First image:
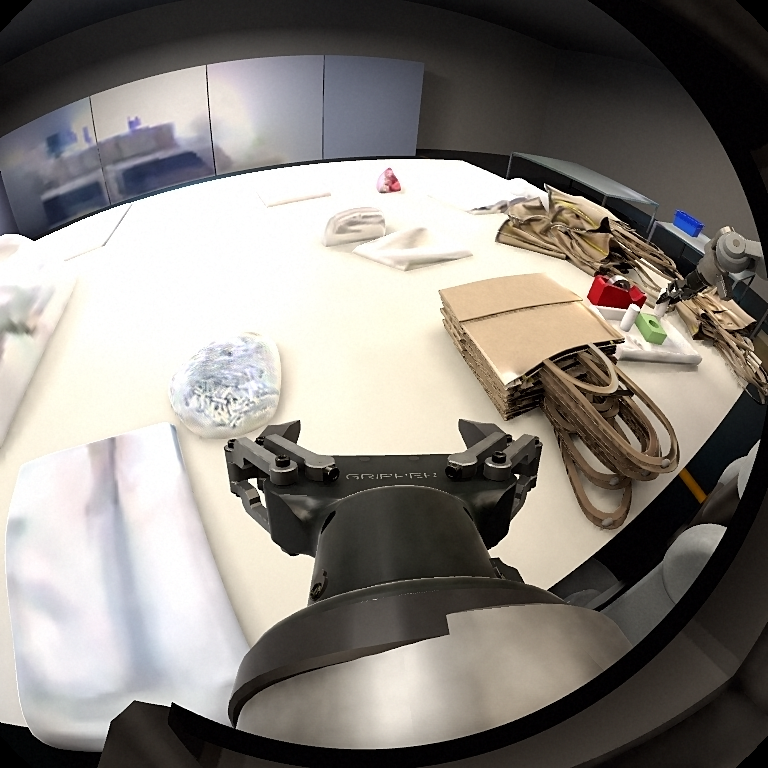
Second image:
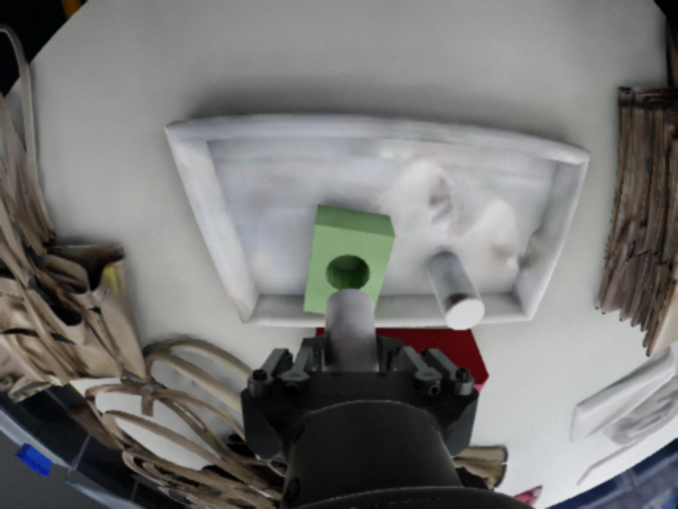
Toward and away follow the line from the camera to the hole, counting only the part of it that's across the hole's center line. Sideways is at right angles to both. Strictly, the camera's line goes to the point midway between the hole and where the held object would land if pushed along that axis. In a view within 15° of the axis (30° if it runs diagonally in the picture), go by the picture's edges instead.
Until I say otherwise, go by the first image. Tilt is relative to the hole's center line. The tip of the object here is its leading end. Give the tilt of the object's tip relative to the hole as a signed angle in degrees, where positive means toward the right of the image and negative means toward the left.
+8°

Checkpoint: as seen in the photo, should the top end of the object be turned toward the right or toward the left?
right

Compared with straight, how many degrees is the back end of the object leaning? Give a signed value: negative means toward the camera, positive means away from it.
+5°

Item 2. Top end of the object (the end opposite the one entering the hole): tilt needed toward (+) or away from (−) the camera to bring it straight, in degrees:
5°

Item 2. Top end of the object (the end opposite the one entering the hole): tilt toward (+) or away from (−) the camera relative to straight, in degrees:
-5°

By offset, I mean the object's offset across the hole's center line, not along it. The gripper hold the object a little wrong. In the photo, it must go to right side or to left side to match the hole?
Right side

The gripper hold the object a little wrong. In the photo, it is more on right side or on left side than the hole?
Left side
